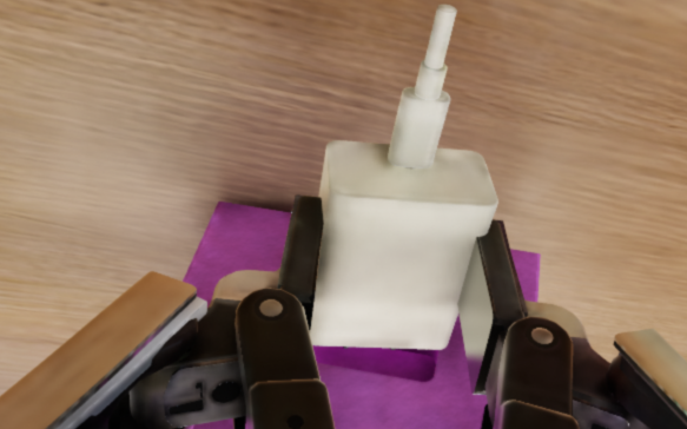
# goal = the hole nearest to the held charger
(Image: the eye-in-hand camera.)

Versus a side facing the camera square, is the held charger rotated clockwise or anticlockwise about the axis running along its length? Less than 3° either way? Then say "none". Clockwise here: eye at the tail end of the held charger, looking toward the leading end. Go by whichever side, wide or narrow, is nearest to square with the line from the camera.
anticlockwise
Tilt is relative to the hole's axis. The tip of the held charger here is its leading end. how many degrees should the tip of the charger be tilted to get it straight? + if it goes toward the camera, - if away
-8°
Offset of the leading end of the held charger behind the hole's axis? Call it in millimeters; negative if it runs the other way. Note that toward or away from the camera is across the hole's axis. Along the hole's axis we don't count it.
-4
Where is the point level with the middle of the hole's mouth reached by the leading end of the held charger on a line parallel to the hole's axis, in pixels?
(368, 348)
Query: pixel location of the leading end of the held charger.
(368, 341)
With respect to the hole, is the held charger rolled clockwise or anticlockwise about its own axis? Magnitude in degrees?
16° anticlockwise
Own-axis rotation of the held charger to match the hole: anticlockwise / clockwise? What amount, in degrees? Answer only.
16° clockwise
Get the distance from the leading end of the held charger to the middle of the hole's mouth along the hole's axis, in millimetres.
3
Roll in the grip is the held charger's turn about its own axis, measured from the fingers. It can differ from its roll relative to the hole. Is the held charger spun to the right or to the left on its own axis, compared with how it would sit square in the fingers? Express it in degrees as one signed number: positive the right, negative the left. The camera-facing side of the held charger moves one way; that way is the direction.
7
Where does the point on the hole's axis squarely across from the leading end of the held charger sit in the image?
(369, 329)
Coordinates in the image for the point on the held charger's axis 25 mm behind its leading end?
(385, 274)
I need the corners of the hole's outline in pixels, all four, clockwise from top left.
(311, 293), (443, 316), (433, 384), (291, 357)
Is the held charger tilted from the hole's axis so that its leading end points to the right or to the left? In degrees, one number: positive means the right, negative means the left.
-8
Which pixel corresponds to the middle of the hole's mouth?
(369, 336)
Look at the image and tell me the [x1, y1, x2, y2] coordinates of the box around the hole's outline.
[291, 293, 443, 384]
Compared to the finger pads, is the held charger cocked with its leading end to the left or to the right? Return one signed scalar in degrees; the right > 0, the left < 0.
-1
